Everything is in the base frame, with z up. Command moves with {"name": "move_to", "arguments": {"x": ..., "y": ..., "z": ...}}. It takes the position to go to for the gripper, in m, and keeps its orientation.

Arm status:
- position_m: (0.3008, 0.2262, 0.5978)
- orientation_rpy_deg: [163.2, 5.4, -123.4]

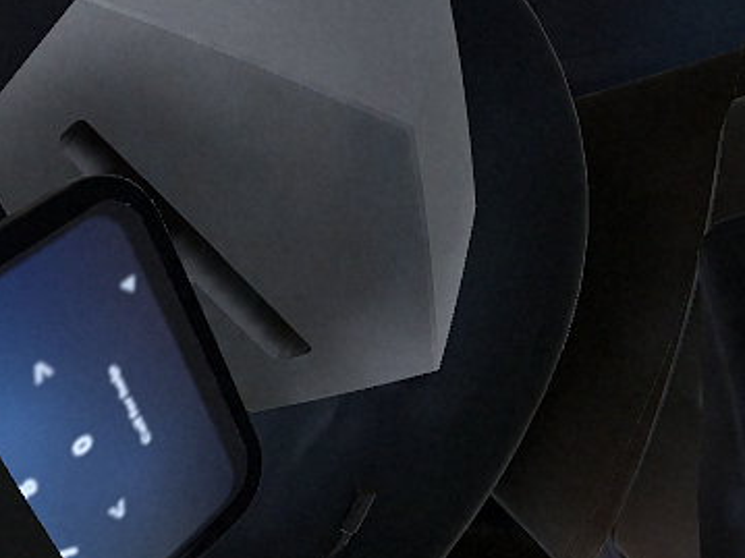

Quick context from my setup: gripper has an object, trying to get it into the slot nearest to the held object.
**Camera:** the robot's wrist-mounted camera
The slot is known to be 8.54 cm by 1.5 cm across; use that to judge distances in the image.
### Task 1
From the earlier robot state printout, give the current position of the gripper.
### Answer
(0.3008, 0.2262, 0.5978)
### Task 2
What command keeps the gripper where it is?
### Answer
{"name": "move_to", "arguments": {"x": 0.3008, "y": 0.2262, "z": 0.5978}}
